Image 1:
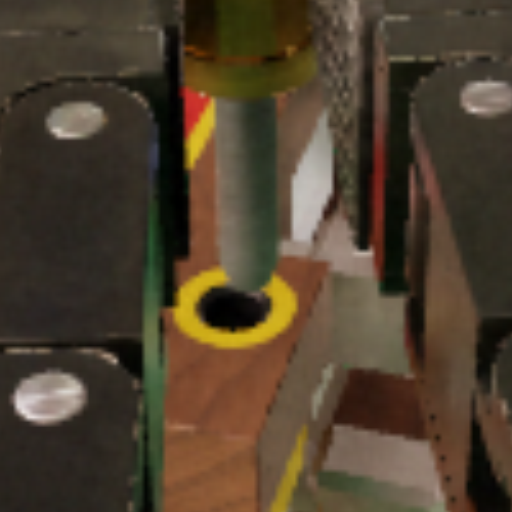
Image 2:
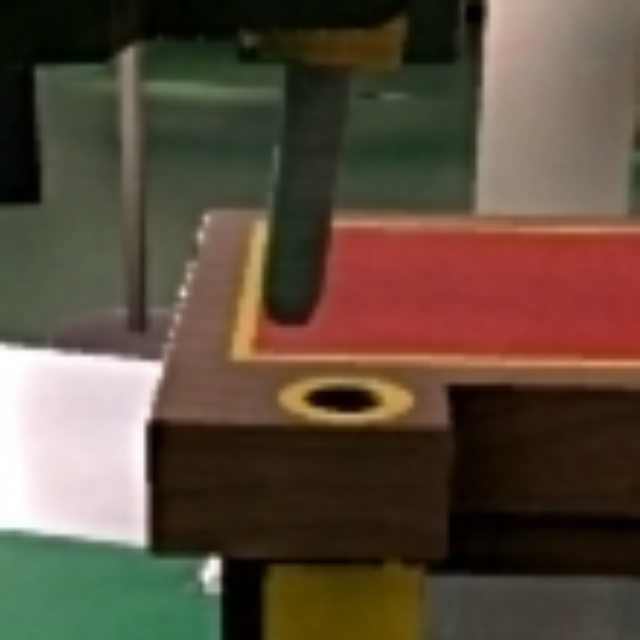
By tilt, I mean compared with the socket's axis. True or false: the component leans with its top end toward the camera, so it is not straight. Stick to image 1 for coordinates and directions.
False
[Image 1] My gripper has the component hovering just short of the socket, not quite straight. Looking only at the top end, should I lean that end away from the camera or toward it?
Toward the camera.
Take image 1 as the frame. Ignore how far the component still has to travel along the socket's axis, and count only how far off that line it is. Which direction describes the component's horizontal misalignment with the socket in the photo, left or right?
Right
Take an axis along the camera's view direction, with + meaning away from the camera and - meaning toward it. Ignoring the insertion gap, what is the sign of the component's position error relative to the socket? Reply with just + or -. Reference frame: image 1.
-
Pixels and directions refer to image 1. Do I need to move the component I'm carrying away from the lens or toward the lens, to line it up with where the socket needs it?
I need to move it away from the lens.
